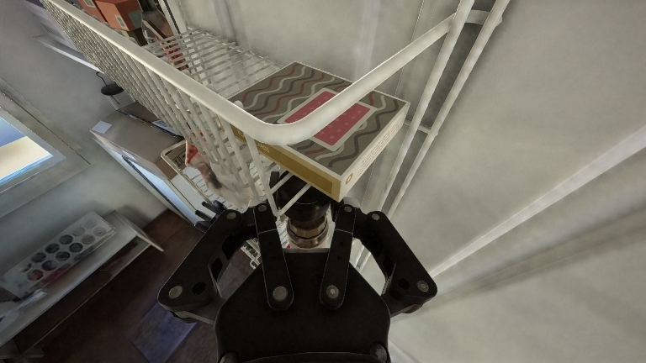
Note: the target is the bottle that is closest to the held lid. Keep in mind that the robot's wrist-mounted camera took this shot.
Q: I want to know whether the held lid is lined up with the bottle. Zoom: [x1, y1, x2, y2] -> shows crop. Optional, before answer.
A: [250, 150, 360, 260]
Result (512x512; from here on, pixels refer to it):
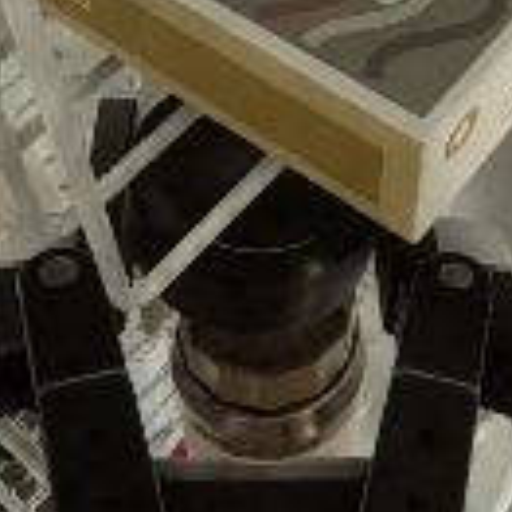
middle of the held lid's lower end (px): [252, 225]
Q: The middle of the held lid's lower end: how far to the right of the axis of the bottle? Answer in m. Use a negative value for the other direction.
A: -0.0015
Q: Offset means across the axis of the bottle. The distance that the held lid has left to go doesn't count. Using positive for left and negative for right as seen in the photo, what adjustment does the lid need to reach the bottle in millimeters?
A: -1.5 mm
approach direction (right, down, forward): [-0.02, 0.62, 0.79]
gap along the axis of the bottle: 0.0329 m
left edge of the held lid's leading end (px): [128, 230]
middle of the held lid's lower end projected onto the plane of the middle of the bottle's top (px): [260, 314]
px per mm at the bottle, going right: 4.7
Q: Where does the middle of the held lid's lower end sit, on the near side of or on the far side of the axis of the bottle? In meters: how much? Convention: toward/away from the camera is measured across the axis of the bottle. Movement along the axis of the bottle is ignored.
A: near side, 0.0049 m
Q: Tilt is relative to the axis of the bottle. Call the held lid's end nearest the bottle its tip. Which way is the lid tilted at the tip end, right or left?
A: Left
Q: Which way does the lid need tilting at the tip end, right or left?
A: Right
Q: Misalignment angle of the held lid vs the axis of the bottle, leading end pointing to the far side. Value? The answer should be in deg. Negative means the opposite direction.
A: 1
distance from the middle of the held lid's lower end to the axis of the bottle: 0.0051 m
